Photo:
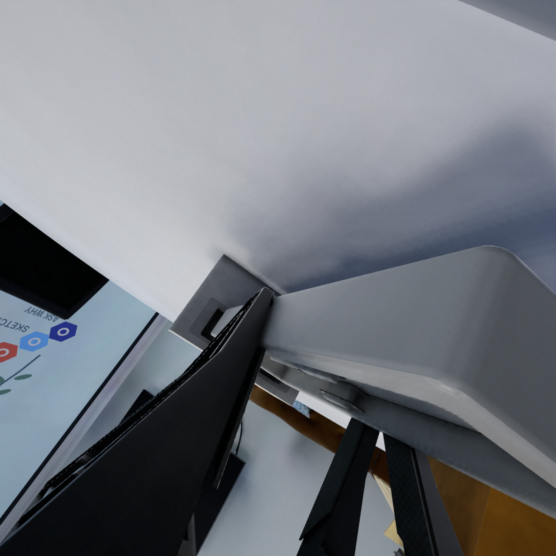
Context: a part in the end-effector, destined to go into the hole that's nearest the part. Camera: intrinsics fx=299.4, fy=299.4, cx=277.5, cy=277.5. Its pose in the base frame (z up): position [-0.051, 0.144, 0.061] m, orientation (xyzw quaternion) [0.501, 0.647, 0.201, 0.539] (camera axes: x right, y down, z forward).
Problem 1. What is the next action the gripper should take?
Move the part 3.0 mm towards the camera. Then guide it straight in.
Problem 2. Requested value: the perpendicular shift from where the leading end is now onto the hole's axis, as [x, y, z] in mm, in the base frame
[-1.4, -2.4, 1.2]
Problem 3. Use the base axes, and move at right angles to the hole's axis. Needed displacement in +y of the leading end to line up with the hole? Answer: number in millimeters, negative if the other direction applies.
-2.4
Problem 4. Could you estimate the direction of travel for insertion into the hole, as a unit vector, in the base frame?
[0.87, -0.49, 0.00]
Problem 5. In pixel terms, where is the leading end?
[257, 347]
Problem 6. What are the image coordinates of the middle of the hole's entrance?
[249, 346]
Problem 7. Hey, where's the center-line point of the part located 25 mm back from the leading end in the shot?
[270, 350]
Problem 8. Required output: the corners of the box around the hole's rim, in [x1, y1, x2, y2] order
[199, 306, 294, 385]
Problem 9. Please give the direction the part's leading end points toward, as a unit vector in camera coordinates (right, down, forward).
[-0.35, 0.14, 0.93]
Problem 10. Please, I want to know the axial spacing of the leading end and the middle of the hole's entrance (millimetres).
6.1
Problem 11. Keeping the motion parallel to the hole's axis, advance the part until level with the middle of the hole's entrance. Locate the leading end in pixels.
[254, 346]
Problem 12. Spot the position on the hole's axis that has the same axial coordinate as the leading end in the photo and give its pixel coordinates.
[252, 346]
